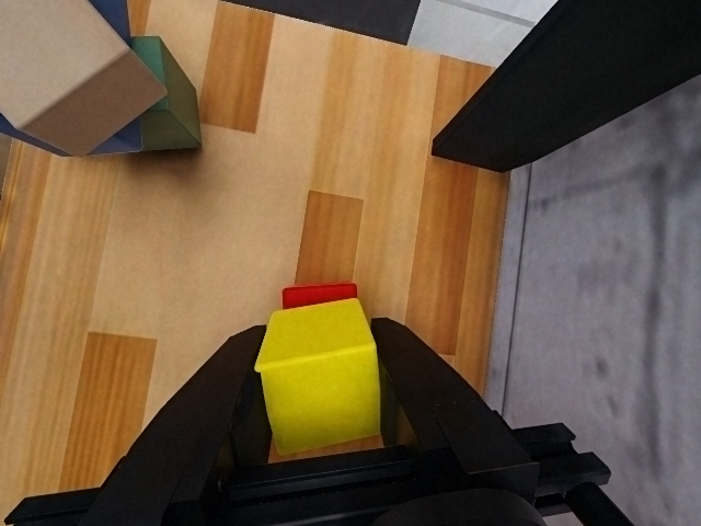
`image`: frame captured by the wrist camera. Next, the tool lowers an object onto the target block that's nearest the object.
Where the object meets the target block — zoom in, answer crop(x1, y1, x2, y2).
crop(230, 270, 400, 440)
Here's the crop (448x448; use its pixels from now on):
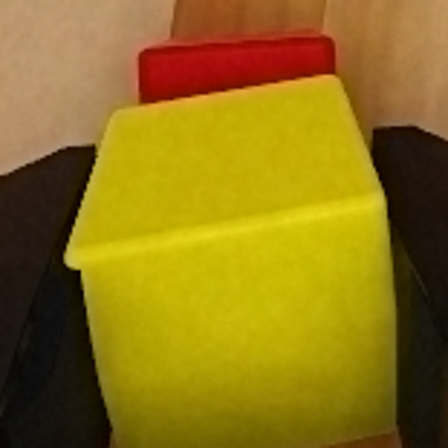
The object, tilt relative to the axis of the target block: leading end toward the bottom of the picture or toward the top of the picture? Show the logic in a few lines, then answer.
Leading end at [243, 183]
20 mm back along its center line: [248, 285]
If it were straight, that would be at [241, 231]
The difference has a component of 57.9 px toward the bottom of the picture
At about 9.2 px/mm, that's 57.9 / 9.2 = 6.3 mm
Its tail end leans asin(6.3 / 20) = 18° that way, so its leading end points toward the top of the picture
So: up
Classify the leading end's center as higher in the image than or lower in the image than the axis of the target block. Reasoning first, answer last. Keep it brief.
Leading end at [243, 183], target block at [242, 139]
Gap along the axis ≈ 7.7 mm
Pushed straight on, it lands at [243, 169]
Its miss has a component of 29.7 px toward the bottom of the picture
Scale that way ≈ 6.7 px/mm
Offset = 29.7 / 6.7 = 4.4 mm
So: lower
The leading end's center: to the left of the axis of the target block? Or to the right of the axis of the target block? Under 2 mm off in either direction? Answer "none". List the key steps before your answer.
Leading end at [243, 183], target block at [242, 139]
Gap along the axis ≈ 7.7 mm
Pushed straight on, it lands at [243, 169]
Its miss has a component of 1.0 px to the right
Scale that way ≈ 6.73 px/mm
Offset = 1.0 / 6.73 = 0.1 mm
So: none
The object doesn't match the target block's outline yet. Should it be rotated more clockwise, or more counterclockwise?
It should be rotated more clockwise.
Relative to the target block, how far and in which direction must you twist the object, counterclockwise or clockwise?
Twist it 5° clockwise.
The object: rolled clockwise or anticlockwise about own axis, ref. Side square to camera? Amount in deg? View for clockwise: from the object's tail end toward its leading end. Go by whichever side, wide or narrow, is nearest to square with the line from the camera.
anticlockwise, 6 degrees
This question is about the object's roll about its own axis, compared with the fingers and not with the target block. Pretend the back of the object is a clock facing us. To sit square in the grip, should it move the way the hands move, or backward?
It should move the way the hands move, 6°.
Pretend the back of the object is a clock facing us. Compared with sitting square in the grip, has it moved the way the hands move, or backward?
It has moved backward, 6°.
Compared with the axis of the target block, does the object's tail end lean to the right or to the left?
right
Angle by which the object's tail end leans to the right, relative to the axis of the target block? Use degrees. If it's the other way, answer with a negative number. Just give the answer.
2
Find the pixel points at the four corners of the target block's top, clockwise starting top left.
[135, 49], [334, 35], [347, 228], [147, 248]
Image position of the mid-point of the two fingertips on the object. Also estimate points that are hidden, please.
[244, 211]
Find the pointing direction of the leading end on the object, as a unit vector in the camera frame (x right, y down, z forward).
[-0.13, -0.28, 0.95]
